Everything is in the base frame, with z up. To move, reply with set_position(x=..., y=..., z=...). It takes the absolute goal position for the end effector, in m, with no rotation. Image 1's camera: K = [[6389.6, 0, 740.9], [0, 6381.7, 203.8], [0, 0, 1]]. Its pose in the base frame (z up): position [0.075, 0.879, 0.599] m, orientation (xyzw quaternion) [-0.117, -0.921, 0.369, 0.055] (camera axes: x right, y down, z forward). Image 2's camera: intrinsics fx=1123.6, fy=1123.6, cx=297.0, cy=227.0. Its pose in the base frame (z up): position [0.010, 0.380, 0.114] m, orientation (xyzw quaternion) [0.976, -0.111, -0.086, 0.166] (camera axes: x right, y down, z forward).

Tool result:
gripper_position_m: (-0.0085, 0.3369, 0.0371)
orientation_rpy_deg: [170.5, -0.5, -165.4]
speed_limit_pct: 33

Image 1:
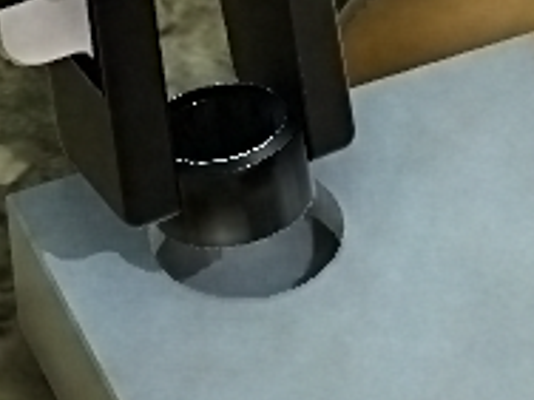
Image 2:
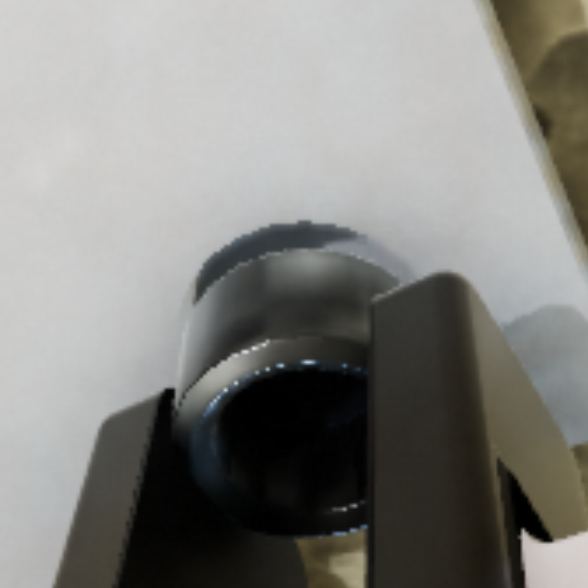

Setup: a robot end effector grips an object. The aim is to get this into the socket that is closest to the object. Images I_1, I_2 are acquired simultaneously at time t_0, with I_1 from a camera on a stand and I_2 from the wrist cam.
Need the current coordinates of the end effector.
(-0.0085, 0.3369, 0.0371)
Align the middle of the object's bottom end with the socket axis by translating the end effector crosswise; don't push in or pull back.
set_position(x=-0.0106, y=0.3330, z=0.0371)
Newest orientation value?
[170.5, -0.5, -165.4]
